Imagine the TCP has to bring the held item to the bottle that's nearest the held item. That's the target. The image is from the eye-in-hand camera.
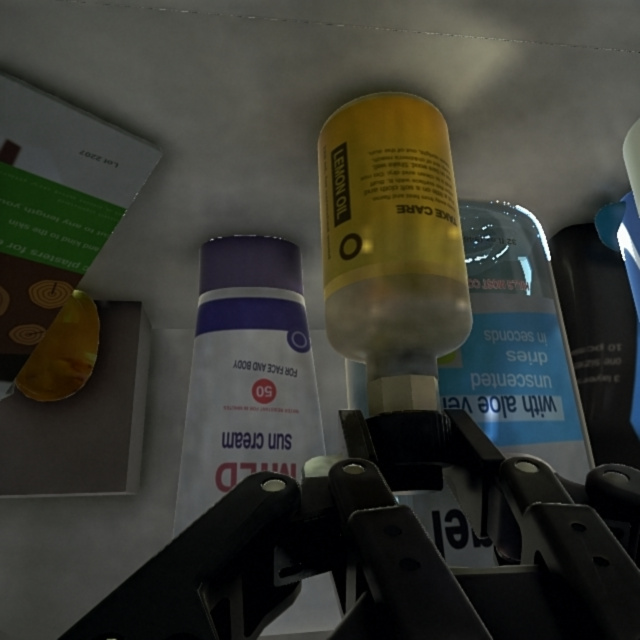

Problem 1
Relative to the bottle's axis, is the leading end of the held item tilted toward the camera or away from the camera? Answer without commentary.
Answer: Away

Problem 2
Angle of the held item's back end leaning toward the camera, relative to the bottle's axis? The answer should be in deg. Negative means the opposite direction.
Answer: 3

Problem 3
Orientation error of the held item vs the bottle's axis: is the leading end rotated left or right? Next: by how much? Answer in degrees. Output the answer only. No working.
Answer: 0 deg

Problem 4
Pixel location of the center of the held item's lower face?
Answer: (403, 421)

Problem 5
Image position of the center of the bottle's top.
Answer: (405, 415)

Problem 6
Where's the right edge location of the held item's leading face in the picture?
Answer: (449, 418)

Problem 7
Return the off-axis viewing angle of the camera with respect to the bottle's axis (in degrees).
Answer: 82

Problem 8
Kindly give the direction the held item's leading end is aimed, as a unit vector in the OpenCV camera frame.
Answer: [-0.03, -0.92, 0.38]

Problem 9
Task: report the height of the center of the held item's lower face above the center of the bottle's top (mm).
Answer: 1.8

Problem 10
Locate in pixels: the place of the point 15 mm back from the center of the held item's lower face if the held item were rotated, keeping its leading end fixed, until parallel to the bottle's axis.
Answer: (408, 472)

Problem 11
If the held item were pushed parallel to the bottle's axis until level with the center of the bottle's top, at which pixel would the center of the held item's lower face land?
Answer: (403, 415)
